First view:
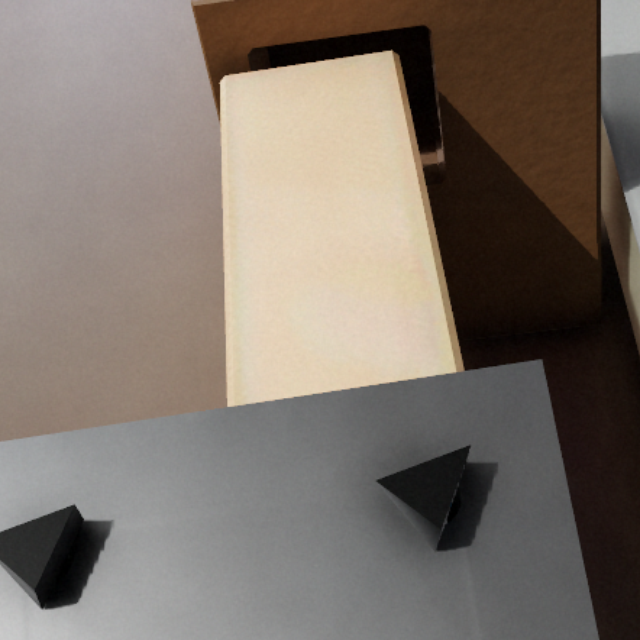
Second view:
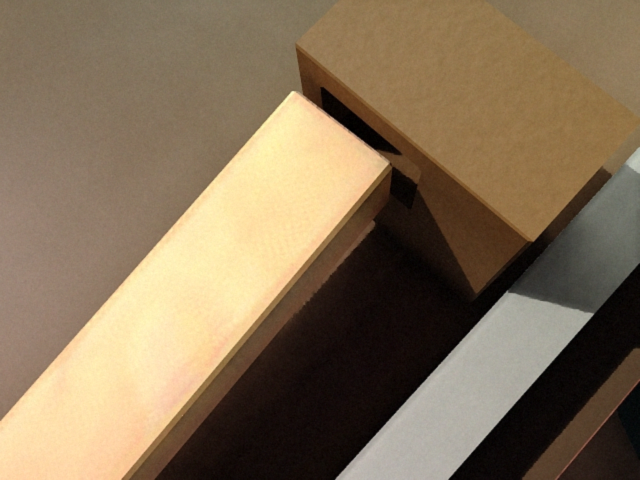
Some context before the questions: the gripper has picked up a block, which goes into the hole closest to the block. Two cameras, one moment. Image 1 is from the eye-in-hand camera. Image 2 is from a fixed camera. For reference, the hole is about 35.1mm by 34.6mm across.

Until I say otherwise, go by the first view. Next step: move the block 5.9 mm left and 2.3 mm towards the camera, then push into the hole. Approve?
Not yet. That move goes the wrong way. Swing the block's rear end 3.5° left, pivoting on its leading end. Move the block 5.9 mm right and 2.3 mm towards the camera. Then guide it straight in.
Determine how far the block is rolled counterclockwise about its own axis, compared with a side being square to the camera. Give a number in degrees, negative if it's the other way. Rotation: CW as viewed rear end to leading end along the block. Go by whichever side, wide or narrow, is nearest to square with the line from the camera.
2.3
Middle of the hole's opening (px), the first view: (350, 119)
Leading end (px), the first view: (320, 137)
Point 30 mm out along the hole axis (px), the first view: (354, 208)
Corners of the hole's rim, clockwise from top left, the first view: (246, 49), (430, 24), (447, 183), (279, 204)
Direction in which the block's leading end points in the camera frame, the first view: [-0.09, -0.72, 0.69]
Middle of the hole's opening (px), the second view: (368, 152)
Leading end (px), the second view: (345, 147)
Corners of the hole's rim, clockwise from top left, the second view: (320, 84), (421, 170), (410, 210), (325, 137)
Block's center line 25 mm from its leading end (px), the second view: (287, 214)
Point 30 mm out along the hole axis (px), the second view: (293, 229)
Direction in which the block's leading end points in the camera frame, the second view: [0.64, -0.76, 0.12]
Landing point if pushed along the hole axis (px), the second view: (352, 140)
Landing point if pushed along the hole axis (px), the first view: (320, 130)
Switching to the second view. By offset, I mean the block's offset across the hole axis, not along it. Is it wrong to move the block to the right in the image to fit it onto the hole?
No
